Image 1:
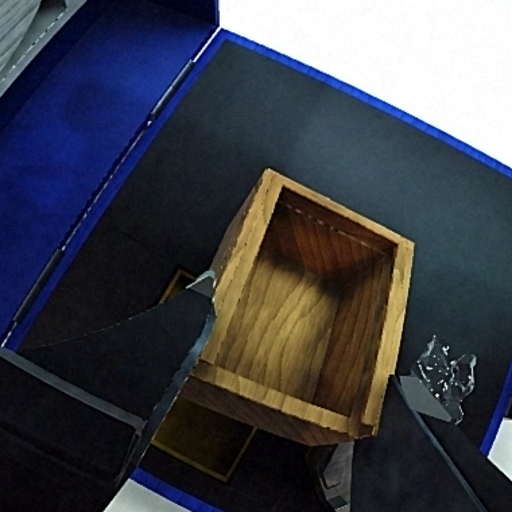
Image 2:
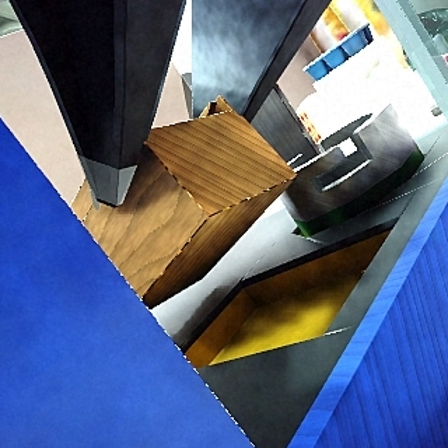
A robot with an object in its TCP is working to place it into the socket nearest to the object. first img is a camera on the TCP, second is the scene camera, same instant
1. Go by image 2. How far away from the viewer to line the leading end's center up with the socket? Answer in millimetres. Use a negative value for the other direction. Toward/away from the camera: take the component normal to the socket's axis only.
-22.1
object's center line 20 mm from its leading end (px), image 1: [296, 314]
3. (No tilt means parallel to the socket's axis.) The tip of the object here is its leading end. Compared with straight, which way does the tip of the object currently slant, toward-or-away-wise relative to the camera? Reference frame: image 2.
Toward the camera
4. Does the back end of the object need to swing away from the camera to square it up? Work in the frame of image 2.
No
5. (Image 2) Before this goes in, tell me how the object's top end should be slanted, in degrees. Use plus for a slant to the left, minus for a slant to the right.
-5.9°
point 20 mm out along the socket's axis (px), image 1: [198, 378]
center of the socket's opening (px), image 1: [201, 376]
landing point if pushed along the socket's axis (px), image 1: [261, 337]
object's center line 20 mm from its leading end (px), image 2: [162, 204]
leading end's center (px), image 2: [205, 254]
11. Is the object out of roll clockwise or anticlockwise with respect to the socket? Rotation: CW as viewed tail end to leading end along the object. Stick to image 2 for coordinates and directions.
anticlockwise
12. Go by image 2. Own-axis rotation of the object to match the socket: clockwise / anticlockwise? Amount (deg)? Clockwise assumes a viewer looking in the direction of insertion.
5.7° clockwise
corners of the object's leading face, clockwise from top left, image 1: [227, 227], [352, 287], [310, 446], [156, 385]
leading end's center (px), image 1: [267, 334]
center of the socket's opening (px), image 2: [269, 301]
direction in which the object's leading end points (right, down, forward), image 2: [0.63, 0.75, -0.20]
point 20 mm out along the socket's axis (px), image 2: [225, 237]
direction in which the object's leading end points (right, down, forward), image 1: [-0.31, 0.57, 0.76]
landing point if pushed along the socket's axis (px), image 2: [236, 298]
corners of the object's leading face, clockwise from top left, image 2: [209, 216], [298, 175], [202, 279], [113, 332]
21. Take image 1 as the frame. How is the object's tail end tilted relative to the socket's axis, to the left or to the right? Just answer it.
right
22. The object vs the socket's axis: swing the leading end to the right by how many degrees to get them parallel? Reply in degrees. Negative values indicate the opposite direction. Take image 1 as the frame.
+15.9
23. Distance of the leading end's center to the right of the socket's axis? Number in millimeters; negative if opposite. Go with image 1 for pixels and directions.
+19.3
